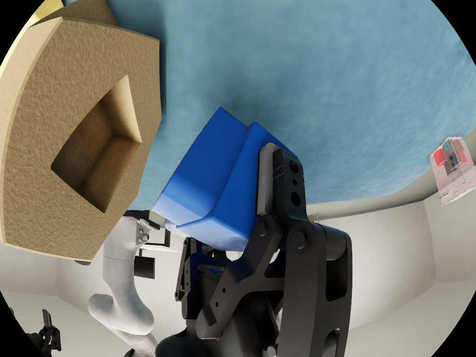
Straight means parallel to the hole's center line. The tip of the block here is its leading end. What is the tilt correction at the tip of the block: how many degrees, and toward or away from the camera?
13° away from the camera

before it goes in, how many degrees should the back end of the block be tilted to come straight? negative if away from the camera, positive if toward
+13°

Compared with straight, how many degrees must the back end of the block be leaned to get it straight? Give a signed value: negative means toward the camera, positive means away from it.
-13°

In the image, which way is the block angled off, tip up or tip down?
Tip up

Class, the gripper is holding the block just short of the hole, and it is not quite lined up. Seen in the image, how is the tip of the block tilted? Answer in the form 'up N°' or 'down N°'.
up 14°

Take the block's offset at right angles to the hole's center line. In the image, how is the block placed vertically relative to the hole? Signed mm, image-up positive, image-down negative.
+8 mm

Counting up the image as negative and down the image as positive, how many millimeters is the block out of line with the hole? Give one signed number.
-8 mm

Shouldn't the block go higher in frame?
No

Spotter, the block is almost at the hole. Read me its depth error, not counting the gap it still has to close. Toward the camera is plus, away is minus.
-7 mm

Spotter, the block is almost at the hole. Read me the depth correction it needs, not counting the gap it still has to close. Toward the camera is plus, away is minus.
+7 mm
